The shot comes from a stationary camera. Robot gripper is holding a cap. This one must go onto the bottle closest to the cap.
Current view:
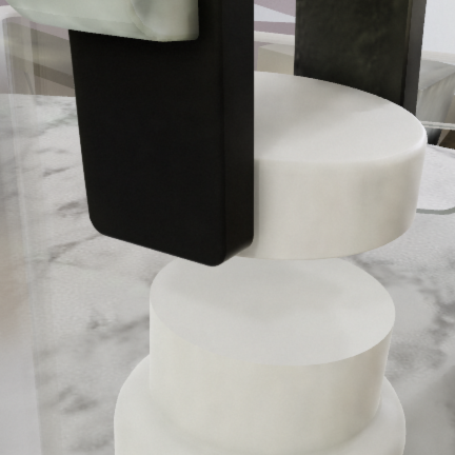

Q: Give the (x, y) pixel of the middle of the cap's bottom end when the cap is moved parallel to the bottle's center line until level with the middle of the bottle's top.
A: [259, 288]

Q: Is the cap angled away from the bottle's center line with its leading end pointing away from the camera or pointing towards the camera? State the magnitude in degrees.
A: 0°

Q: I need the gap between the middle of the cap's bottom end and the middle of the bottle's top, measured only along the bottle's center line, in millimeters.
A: 17.0

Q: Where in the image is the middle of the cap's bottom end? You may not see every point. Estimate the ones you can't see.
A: [267, 194]

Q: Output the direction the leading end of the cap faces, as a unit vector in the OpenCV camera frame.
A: [-0.13, 0.86, 0.49]

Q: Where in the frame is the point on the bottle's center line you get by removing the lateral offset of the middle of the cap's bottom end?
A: [285, 200]

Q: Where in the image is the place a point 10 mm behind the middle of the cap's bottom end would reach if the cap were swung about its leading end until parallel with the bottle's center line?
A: [273, 132]

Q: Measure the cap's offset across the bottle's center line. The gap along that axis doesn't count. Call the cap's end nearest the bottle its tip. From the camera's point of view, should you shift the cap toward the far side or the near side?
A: The near side

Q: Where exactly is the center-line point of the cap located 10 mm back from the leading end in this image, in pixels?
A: [272, 132]

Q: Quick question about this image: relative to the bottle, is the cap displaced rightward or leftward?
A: It's displaced leftward.

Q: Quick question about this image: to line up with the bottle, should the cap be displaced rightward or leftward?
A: It should be displaced rightward.

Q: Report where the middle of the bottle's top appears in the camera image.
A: [275, 295]
